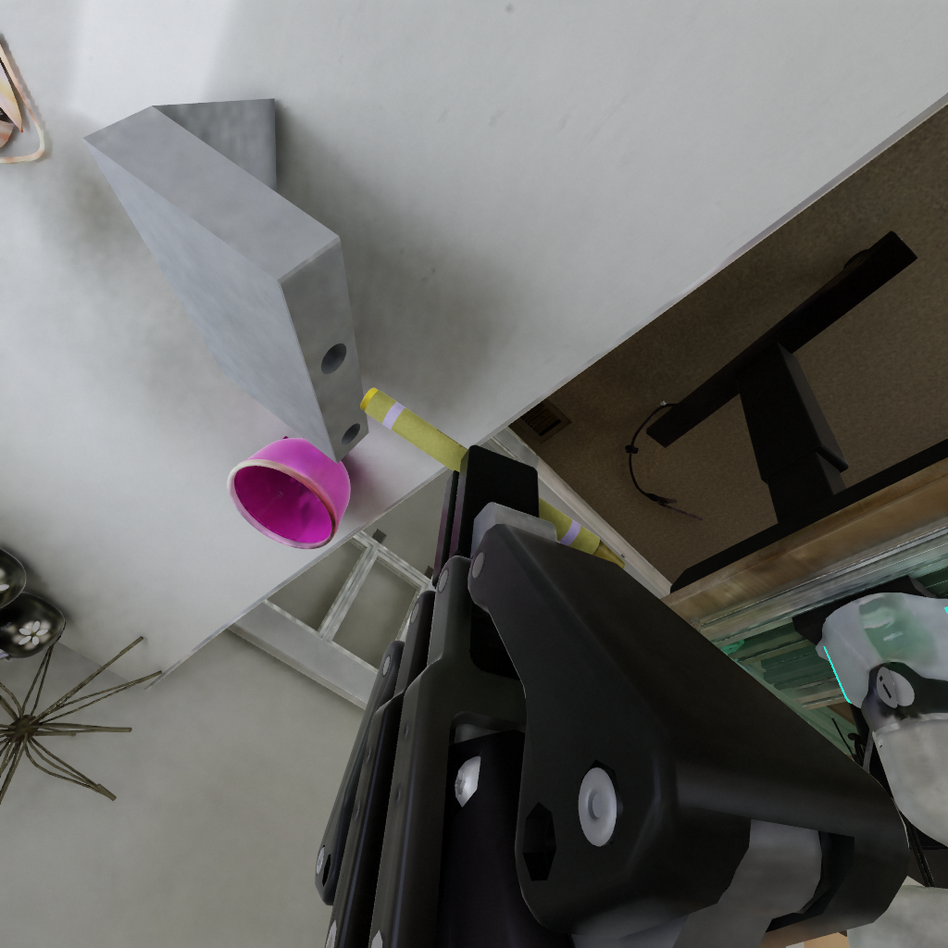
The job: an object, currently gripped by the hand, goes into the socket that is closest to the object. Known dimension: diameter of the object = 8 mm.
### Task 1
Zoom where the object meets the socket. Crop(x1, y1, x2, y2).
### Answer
crop(260, 300, 460, 500)
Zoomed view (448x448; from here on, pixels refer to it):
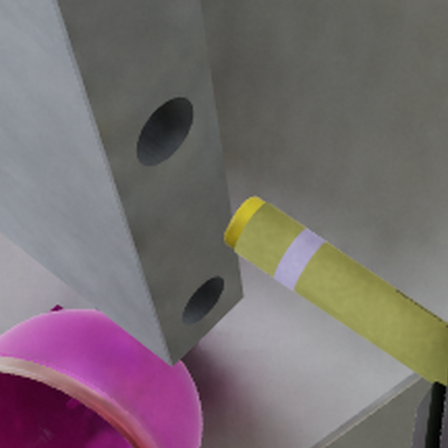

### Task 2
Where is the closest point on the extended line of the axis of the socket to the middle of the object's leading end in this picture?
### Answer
(247, 193)

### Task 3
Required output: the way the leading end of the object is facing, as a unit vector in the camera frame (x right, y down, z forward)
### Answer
[-0.83, -0.56, -0.05]

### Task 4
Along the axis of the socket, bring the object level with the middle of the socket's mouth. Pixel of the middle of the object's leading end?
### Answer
(158, 158)

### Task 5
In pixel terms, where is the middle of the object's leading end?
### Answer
(238, 218)

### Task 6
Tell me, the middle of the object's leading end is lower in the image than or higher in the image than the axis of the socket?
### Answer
Lower

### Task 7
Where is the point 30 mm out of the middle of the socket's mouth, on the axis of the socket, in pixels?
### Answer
(344, 265)

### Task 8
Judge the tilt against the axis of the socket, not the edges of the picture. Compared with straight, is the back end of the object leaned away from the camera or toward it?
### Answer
Away from the camera

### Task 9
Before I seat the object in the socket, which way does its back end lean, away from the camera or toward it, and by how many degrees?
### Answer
Away from the camera, by 11 degrees.

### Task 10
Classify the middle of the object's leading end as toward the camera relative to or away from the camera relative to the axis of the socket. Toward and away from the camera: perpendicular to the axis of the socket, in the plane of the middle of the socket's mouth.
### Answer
Away

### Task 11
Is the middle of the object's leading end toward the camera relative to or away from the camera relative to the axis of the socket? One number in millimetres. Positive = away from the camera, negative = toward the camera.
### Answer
2.4

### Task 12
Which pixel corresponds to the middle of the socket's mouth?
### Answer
(165, 132)

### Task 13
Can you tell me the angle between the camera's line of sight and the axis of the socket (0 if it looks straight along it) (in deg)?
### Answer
61°
